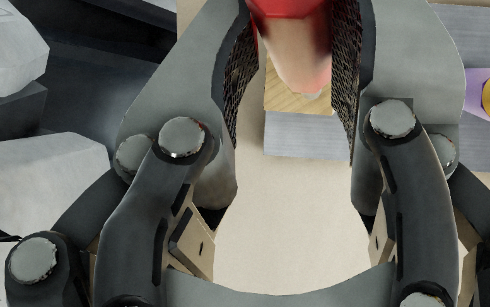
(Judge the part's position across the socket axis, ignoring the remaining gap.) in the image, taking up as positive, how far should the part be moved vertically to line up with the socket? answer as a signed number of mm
+4.6 mm
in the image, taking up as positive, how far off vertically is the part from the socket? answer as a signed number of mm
-4.6 mm
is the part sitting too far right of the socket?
yes
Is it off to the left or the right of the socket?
right
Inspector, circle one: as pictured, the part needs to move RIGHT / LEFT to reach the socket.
Left
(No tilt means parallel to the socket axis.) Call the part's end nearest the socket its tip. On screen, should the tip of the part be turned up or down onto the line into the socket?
up
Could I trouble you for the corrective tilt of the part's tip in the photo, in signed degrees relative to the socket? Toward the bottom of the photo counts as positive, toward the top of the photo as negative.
-13°
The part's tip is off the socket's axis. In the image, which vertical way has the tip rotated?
Down
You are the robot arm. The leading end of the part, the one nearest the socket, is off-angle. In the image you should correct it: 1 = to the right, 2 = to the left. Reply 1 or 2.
1
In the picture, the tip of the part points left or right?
left
